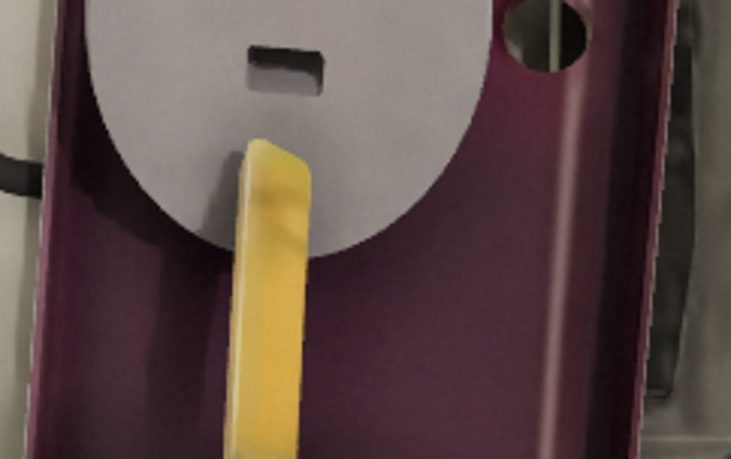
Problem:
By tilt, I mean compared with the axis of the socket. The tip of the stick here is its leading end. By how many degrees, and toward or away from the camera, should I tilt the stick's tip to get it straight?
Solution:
2 degrees, away from the camera.
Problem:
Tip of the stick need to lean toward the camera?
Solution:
No
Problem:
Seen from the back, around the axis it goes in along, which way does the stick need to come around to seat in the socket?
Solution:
Counterclockwise
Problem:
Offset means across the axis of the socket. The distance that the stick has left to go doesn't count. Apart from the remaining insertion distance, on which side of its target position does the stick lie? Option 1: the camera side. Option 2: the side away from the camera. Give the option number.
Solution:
2
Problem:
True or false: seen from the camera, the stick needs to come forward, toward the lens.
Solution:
True
